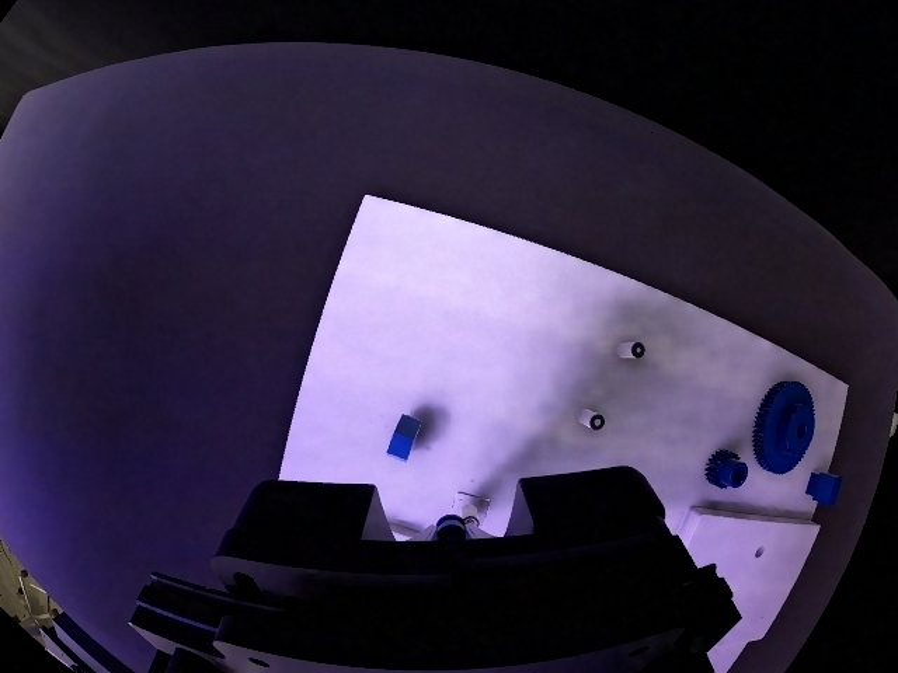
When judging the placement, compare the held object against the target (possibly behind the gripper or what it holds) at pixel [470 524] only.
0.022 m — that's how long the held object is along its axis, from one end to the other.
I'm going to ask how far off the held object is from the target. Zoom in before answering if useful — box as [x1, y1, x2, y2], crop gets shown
[390, 470, 540, 620]
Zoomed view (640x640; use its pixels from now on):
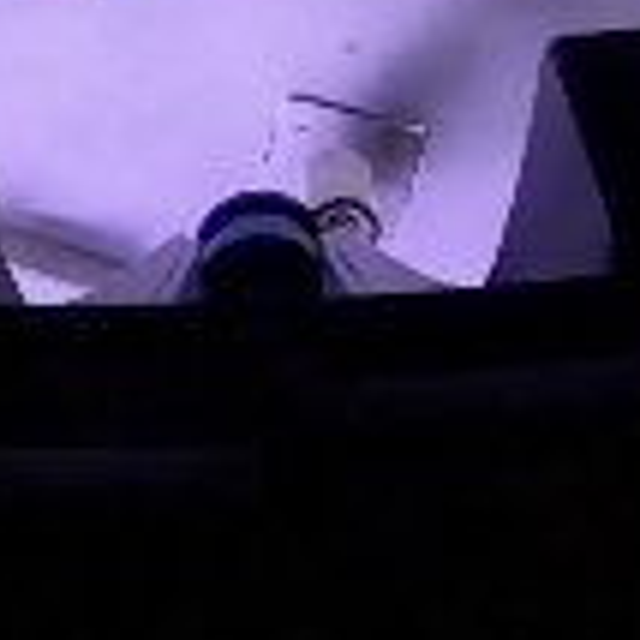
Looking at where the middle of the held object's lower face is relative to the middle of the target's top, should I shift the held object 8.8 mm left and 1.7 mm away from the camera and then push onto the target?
No. That move goes the wrong way. Tilt the held object's tail end 8° away from the camera, pivoting on its leading end. Move the held object 8.8 mm right and 1.7 mm away from the camera. Then push it straight on.
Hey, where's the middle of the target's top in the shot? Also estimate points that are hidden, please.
[342, 232]
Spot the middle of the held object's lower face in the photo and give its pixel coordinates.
[261, 251]
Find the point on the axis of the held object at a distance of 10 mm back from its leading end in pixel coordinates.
[263, 282]
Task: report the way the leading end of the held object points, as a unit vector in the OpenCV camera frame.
[-0.02, 0.18, 0.98]
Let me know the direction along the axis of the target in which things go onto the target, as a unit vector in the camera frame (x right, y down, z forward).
[0.01, 0.05, 1.00]
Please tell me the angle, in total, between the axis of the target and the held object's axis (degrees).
8°
